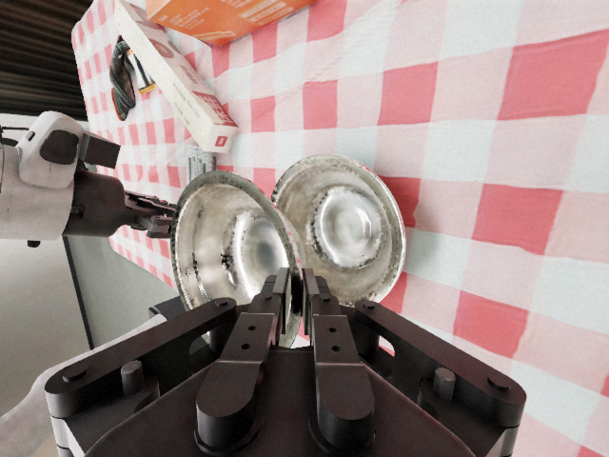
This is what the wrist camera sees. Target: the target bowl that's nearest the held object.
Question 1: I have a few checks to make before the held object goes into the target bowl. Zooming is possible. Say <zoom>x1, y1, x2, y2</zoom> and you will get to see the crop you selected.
<zoom>220, 110, 500, 390</zoom>
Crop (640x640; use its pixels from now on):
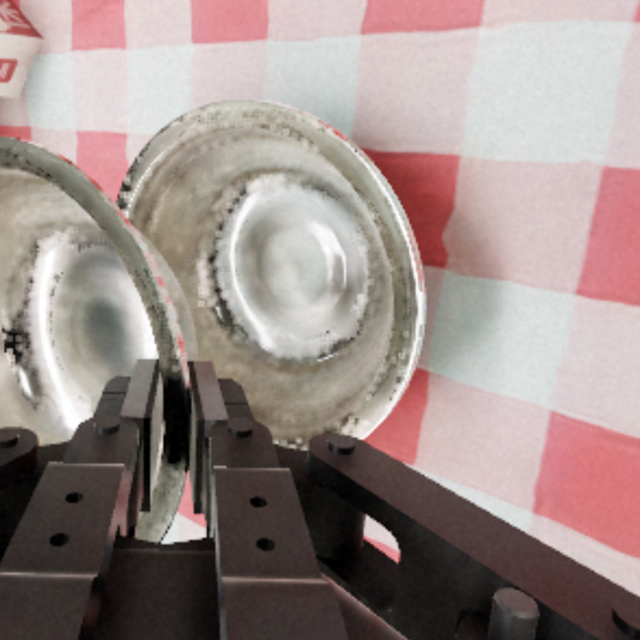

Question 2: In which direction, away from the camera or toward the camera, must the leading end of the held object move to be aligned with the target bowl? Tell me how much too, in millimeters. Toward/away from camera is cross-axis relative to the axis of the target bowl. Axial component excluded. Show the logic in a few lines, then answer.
Leading end at [108, 333], target bowl at [236, 288]
Gap along the axis ≈ 36.2 mm
Pushed straight in, it lands at [175, 308]
Its miss has a component of 64.0 px away from the camera
Scale that way ≈ 1.96 px/mm
Offset = 64.0 / 1.96 = 32.7 mm
Answer: Toward, 32.7 mm

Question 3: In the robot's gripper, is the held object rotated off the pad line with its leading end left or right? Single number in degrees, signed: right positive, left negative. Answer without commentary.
36

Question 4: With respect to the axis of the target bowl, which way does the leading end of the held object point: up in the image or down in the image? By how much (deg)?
Down, 2°

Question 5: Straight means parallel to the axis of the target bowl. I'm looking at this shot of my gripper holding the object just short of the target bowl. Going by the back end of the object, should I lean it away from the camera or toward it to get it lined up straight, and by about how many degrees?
Away from the camera, 5°

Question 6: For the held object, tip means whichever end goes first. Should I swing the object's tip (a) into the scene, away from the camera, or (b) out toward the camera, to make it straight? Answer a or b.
b
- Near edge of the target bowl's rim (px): [385, 232]
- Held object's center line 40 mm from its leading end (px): [16, 364]
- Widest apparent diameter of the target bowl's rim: 331 px
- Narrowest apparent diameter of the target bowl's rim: 266 px
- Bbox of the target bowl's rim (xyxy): [121, 119, 397, 444]
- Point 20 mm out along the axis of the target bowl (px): [202, 301]
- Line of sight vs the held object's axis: 46°
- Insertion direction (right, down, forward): [0.63, -0.19, 0.75]
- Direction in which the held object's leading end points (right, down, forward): [0.58, -0.14, 0.80]
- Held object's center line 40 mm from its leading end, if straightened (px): [11, 370]
